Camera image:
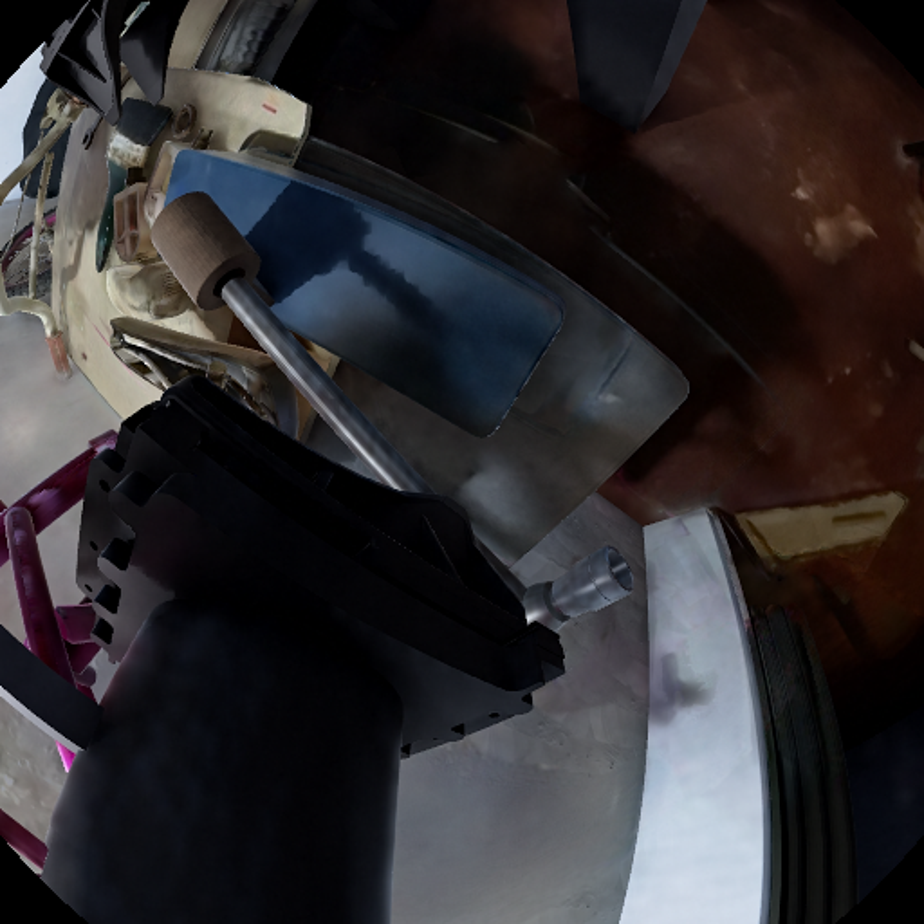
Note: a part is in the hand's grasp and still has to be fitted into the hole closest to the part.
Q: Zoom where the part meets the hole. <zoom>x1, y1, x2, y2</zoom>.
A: <zoom>130, 180, 320, 370</zoom>
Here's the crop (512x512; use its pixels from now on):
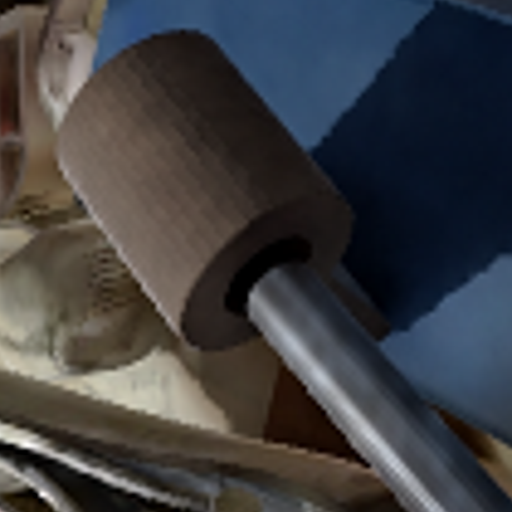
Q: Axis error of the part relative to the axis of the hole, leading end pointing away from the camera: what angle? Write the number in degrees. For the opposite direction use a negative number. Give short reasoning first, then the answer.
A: If it were straight, the part would be seen about 62° from end-on
It's seen about 53° from end-on
Its rear end leans 62 - 53 = 9° nearer to the camera, so its leading end points further from the camera
Answer: 9
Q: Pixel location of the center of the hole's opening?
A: (268, 275)
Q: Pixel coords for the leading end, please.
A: (277, 288)
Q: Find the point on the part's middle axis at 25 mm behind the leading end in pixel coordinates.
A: (350, 376)
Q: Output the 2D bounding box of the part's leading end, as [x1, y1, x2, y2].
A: [244, 257, 308, 318]
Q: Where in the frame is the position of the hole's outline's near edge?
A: (252, 256)
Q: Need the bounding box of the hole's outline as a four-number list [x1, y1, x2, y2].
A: [224, 235, 311, 315]
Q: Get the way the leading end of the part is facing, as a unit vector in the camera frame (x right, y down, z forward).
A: [-0.68, -0.73, -0.05]
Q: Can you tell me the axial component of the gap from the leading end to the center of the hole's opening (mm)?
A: 4.7
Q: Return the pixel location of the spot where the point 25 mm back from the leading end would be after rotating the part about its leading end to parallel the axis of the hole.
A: (354, 384)
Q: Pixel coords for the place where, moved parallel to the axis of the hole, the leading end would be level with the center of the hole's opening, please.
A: (263, 270)
